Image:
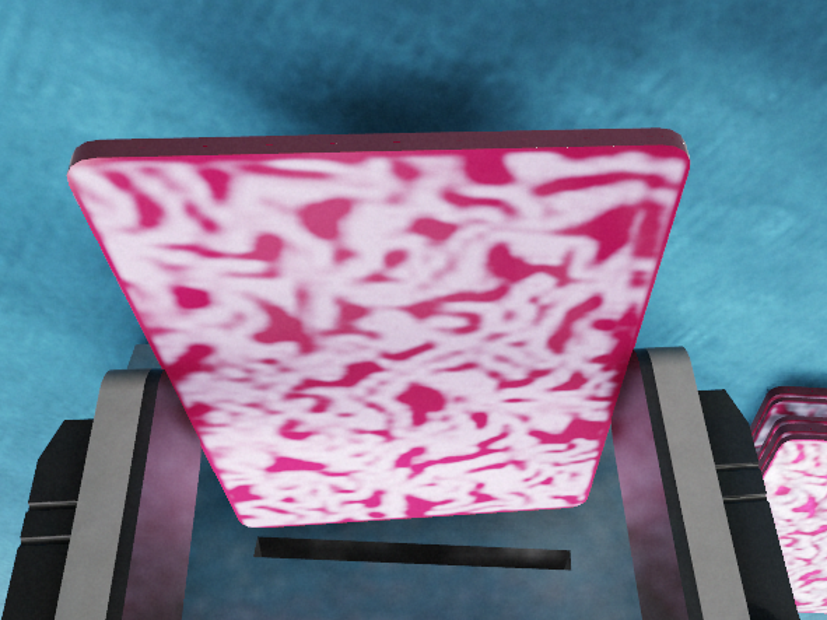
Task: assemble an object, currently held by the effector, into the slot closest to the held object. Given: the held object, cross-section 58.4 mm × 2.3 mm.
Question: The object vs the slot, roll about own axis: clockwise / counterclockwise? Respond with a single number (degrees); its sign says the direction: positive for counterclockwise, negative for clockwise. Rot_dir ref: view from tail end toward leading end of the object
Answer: 5

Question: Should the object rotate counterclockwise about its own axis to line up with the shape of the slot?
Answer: no

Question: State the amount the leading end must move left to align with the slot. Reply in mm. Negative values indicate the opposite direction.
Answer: -0.1

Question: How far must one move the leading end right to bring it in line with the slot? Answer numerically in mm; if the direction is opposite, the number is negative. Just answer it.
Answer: 0.1

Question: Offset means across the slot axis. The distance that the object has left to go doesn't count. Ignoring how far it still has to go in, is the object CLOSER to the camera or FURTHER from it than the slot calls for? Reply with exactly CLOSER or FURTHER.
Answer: CLOSER

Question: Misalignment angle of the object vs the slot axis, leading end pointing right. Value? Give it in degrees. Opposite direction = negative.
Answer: 3

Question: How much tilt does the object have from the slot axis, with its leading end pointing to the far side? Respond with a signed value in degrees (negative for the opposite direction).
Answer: 8
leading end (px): x=417, y=511
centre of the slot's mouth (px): x=415, y=553
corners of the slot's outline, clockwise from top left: x=257, y=536, x=570, y=550, x=571, y=570, x=253, y=557
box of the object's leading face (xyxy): [247, 494, 581, 528]
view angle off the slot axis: 27 degrees
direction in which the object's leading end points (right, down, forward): [-0.06, 0.57, 0.82]
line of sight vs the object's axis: 22 degrees

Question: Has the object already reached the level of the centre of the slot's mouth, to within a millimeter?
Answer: no
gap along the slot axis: 21.3 mm
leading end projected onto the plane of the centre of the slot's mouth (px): x=414, y=568
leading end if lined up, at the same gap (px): x=418, y=496
